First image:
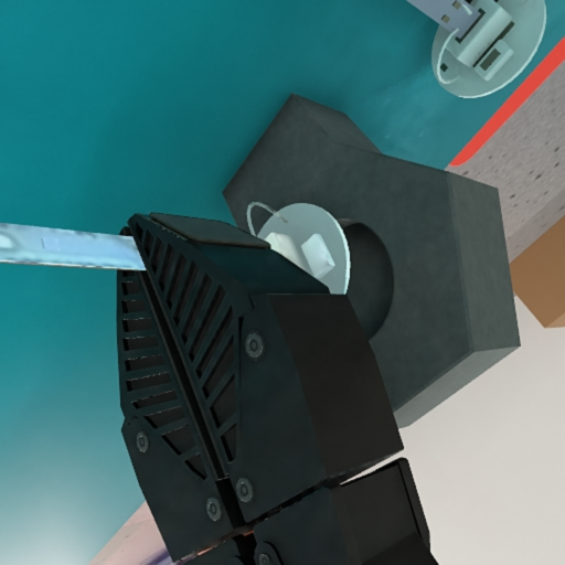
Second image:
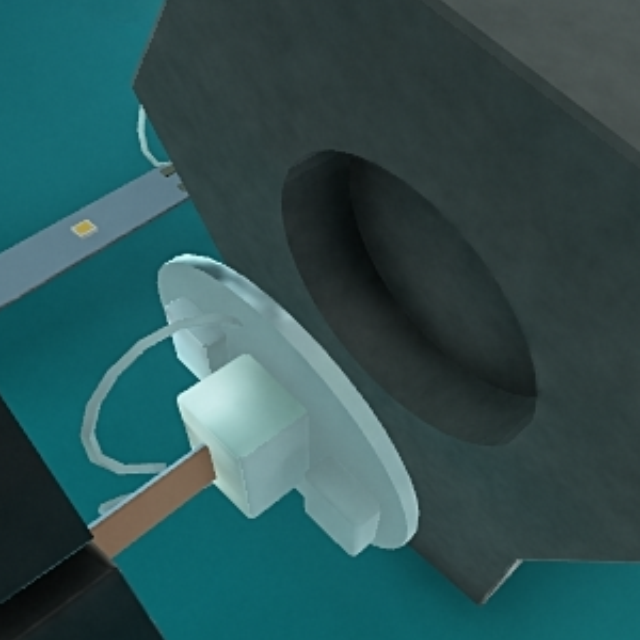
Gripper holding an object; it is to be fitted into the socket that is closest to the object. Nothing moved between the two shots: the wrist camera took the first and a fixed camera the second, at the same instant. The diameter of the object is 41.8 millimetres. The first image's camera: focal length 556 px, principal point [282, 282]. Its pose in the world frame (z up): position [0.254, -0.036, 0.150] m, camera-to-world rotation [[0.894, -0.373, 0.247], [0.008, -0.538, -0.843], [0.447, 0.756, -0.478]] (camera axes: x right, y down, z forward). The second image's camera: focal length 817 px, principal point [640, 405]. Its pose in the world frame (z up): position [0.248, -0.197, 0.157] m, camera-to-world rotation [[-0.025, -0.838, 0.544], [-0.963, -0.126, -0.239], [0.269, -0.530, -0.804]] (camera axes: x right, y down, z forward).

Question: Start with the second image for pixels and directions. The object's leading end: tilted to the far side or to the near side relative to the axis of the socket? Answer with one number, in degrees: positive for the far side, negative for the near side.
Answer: -3

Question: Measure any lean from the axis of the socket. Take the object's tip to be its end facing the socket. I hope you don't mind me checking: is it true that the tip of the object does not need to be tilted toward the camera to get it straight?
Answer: Yes

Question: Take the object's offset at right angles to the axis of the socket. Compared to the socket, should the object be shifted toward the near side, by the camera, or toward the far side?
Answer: Toward the near side, 4.2 mm.

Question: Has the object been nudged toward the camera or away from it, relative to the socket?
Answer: Away from it
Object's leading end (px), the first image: [297, 270]
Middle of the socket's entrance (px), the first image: [338, 284]
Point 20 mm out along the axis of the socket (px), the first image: [296, 282]
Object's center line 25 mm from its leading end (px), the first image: [237, 262]
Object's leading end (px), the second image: [297, 406]
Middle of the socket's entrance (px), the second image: [404, 313]
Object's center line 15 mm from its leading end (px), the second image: [185, 486]
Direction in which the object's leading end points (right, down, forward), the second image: [0.60, -0.59, 0.54]
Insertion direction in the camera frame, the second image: [0.56, -0.59, 0.58]
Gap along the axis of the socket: 17.0 mm
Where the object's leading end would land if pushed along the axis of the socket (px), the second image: [399, 331]
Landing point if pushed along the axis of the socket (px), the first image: [332, 273]
